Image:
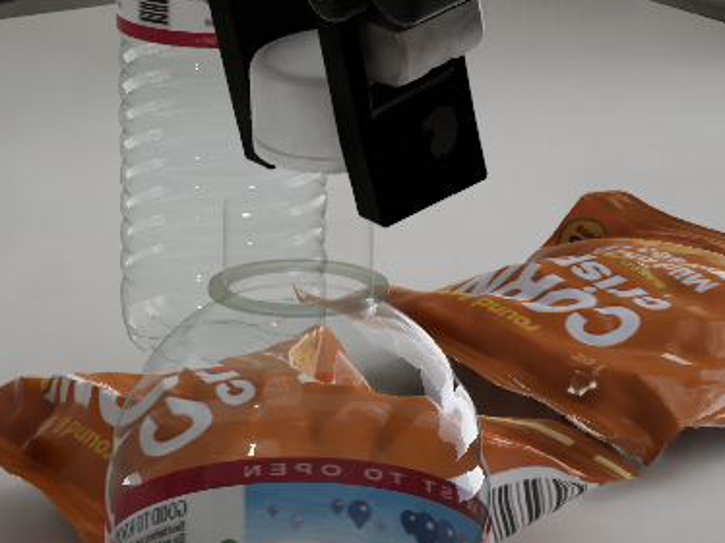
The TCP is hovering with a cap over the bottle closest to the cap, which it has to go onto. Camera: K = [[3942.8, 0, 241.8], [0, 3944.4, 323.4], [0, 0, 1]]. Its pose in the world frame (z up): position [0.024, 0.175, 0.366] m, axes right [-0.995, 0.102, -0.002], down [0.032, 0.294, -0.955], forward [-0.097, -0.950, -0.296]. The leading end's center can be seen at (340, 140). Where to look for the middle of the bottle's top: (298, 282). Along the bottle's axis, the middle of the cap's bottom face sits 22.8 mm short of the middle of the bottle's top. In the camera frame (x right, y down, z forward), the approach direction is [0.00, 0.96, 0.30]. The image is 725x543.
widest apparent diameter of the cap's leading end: 175 px
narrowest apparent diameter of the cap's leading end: 65 px
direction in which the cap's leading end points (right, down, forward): [0.07, 0.91, 0.41]
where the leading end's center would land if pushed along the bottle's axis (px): (339, 274)

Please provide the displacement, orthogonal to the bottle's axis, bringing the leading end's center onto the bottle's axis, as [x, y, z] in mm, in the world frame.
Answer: [7.2, 3.7, 0.0]

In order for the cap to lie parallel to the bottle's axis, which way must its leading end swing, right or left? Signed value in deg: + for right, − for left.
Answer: -4

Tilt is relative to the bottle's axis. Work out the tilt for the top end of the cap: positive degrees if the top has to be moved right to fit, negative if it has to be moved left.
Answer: +4°

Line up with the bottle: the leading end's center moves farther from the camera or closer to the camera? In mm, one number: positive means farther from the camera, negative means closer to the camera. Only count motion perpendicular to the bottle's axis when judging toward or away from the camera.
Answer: -4.6

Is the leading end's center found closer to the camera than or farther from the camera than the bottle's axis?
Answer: farther

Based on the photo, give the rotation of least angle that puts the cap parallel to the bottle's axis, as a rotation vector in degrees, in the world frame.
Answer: [7, -5, 0]

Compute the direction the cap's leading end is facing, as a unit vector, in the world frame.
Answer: [-0.08, -0.12, -0.99]

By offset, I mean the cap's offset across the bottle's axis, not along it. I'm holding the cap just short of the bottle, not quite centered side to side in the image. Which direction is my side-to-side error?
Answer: Rightward.

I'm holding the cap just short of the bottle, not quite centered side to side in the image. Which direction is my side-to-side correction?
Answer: Leftward.

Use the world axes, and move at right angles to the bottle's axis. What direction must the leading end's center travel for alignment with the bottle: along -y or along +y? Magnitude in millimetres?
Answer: +y, 3.7 mm

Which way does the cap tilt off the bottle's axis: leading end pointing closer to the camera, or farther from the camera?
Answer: farther

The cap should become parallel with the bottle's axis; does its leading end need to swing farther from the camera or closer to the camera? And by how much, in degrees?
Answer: closer, 7 degrees

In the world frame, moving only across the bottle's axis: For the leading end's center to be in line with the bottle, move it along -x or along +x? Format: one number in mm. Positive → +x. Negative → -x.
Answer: 7.2
